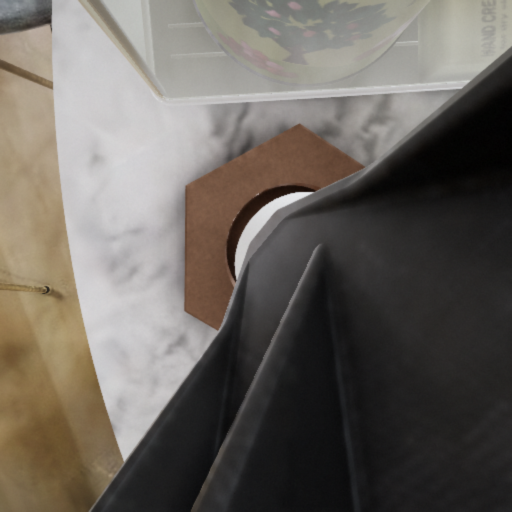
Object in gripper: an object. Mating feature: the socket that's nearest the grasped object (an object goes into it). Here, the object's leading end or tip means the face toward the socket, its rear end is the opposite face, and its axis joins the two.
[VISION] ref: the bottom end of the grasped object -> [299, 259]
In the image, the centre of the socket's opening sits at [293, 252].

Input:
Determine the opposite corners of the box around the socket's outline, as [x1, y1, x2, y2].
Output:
[225, 182, 362, 319]

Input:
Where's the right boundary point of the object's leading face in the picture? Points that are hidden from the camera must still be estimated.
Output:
[360, 255]

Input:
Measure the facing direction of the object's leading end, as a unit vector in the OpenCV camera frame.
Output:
[-0.23, -0.23, 0.94]

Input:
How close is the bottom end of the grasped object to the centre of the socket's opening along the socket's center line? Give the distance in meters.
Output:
Can't tell exactly from nearly end-on: about 0.0090 to 0.0230 m. A side view would settle it.

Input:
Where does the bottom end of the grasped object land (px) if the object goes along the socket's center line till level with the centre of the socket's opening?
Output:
[294, 255]

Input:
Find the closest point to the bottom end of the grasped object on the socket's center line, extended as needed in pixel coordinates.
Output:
[298, 256]

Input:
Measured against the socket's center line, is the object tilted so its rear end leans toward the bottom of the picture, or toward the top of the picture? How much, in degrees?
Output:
7° down

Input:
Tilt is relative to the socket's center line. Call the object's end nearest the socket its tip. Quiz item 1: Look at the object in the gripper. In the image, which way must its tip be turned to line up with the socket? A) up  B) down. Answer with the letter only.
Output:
B

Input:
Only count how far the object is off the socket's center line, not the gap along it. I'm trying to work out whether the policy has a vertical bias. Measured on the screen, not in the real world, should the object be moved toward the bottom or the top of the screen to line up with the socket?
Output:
Top

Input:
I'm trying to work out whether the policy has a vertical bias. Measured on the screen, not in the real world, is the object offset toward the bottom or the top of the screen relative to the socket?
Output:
Bottom

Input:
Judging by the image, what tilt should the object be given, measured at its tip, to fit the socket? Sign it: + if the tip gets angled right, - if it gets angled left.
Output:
12°

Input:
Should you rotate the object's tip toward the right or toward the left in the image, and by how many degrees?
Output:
Toward the right, 12°
